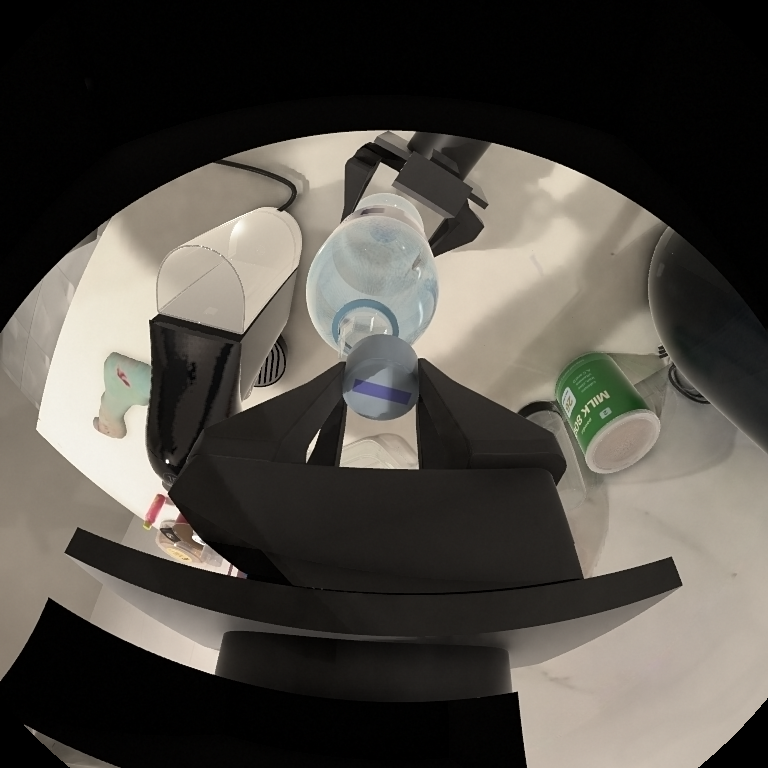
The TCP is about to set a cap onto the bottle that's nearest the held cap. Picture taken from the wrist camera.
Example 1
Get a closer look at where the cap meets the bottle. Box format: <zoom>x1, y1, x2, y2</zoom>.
<zoom>320, 280, 480, 440</zoom>
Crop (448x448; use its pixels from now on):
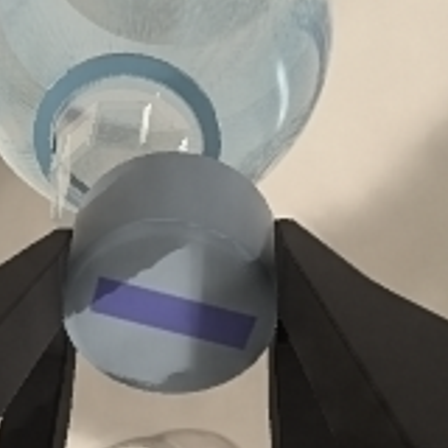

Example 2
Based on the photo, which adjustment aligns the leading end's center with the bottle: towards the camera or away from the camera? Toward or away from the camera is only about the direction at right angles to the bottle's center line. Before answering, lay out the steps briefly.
Leading end at [174, 242], bottle at [116, 199]
Gap along the axis ≈ 17.1 mm
Pushed straight on, it lands at [179, 179]
Its miss has a component of 27.6 px towards the camera
Scale that way ≈ 5.47 px/mm
Offset = 27.6 / 5.47 = 5.0 mm
Answer: Away

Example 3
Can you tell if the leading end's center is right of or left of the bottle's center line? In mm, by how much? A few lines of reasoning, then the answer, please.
Leading end at [174, 242], bottle at [116, 199]
Gap along the axis ≈ 17.1 mm
Pushed straight on, it lands at [179, 179]
Its miss has a component of 60.3 px right
Scale that way ≈ 6.41 px/mm
Offset = 60.3 / 6.41 = 9.4 mm
Answer: Right, 9.4 mm

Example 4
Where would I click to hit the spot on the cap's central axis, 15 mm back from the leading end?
[169, 305]

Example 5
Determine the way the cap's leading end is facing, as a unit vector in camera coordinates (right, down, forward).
[0.04, -0.58, 0.81]

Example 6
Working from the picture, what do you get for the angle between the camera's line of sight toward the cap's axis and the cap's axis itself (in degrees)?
33°

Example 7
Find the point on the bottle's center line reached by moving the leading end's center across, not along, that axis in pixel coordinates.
[104, 262]
